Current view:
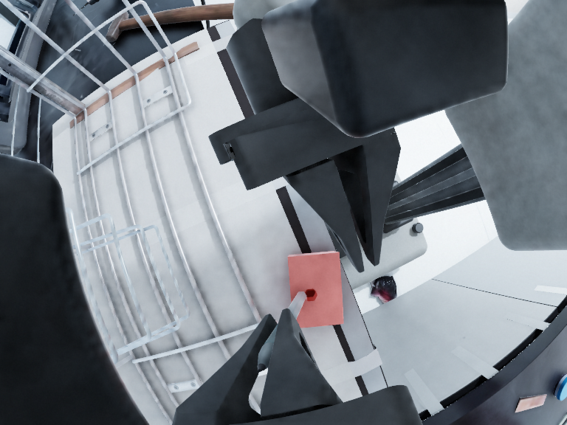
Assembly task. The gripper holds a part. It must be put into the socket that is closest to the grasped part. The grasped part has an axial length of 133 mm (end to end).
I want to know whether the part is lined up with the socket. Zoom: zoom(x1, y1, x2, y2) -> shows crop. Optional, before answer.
zoom(250, 250, 350, 350)
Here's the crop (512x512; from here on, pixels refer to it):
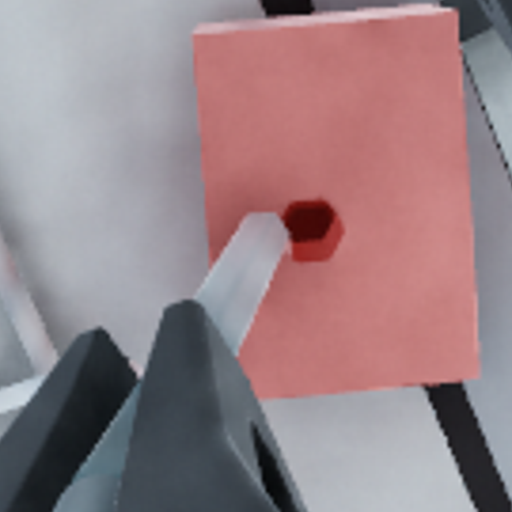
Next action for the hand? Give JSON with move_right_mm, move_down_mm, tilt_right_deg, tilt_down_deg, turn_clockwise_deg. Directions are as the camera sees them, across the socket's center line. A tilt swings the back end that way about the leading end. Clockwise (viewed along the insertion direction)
{"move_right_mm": 8.0, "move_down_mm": 0.3, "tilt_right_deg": 7, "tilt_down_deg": -1, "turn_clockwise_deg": 0}
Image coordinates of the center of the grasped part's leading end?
(263, 235)
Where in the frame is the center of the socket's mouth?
(310, 231)
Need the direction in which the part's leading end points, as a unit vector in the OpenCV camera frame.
[0.18, 0.10, 0.98]
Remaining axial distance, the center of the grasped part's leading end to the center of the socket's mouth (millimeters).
Hard to tell from nearly end-on: roughly 0 to 14 mm. A side view would settle it.
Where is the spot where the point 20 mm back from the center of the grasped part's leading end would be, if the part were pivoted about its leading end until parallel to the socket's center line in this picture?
(265, 261)
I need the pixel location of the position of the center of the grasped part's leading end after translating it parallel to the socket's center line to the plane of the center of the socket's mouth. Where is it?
(262, 230)
